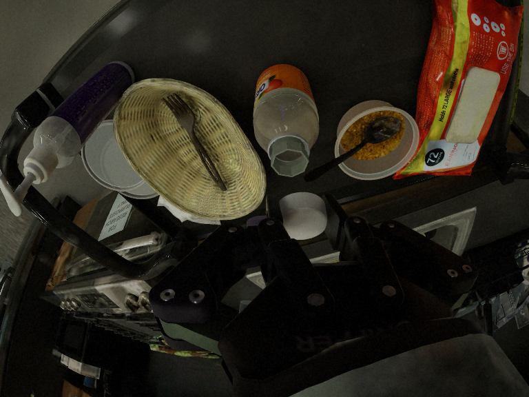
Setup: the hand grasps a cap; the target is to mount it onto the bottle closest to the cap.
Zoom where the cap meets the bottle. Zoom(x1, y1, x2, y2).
zoom(220, 130, 350, 260)
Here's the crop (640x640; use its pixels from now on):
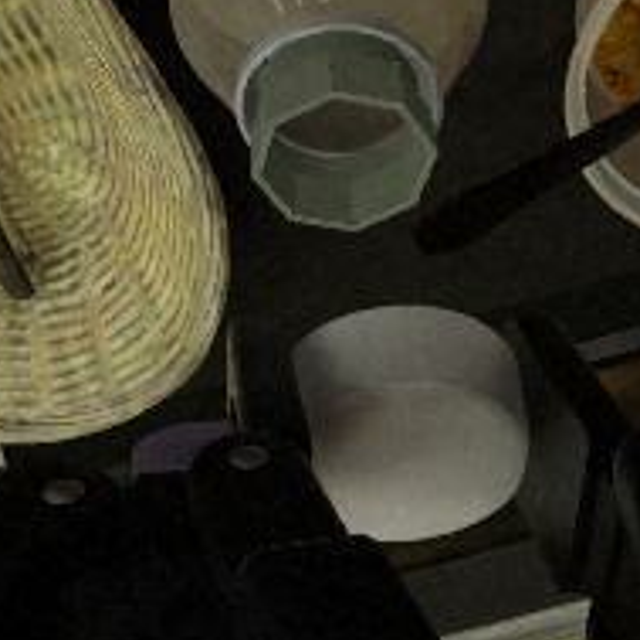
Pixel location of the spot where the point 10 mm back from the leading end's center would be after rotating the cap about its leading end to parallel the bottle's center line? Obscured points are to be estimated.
(402, 451)
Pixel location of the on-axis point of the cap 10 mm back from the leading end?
(401, 450)
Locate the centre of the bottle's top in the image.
(345, 165)
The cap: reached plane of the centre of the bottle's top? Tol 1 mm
no
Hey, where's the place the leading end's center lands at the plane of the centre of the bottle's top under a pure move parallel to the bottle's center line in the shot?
(373, 198)
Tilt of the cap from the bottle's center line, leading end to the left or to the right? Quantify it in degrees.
right, 1 deg
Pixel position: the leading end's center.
(396, 391)
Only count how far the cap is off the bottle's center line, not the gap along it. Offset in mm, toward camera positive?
-7 mm
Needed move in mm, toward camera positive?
7 mm
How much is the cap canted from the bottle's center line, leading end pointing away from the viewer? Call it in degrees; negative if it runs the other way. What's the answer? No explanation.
1
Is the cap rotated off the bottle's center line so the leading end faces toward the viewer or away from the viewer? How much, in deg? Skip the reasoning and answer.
away, 1 deg
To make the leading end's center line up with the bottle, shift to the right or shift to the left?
left
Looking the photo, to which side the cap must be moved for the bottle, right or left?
Left
